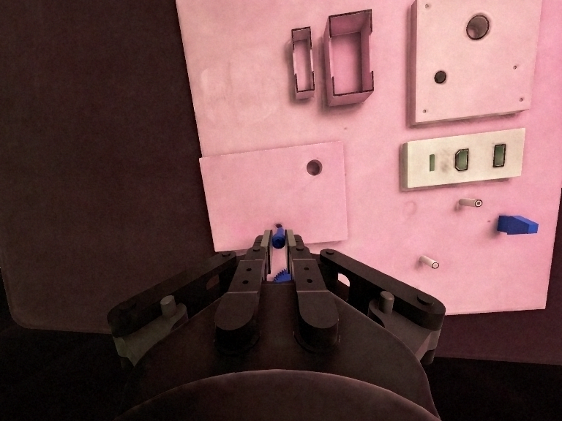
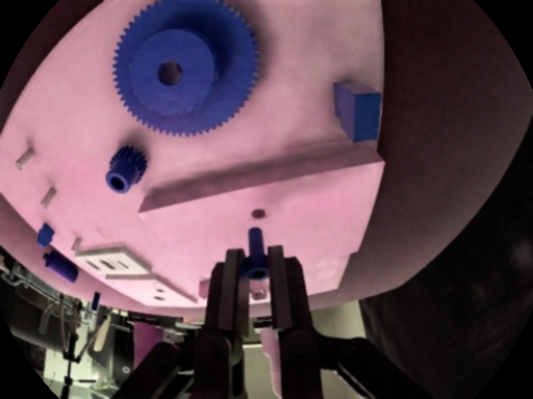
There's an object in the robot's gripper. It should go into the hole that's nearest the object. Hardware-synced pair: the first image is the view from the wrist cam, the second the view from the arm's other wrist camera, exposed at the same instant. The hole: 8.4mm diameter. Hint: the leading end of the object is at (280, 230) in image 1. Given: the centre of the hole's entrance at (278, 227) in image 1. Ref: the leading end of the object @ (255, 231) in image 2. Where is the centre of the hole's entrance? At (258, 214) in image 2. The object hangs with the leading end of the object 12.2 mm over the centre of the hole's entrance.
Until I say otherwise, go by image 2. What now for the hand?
Swing the object's tail end 7° away from the camera, pivoting on its leading end. Move the object 2.7 mm right. Then guide it straight in.
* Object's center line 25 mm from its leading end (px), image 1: (278, 241)
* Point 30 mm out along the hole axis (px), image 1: (276, 235)
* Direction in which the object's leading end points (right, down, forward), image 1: [0.06, -0.27, 0.96]
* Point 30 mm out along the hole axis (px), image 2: (262, 260)
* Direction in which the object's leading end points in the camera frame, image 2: [-0.10, -0.62, 0.78]
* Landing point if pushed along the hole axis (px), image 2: (254, 214)
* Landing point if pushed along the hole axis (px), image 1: (280, 227)
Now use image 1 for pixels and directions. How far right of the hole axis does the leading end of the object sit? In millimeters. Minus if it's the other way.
2.7
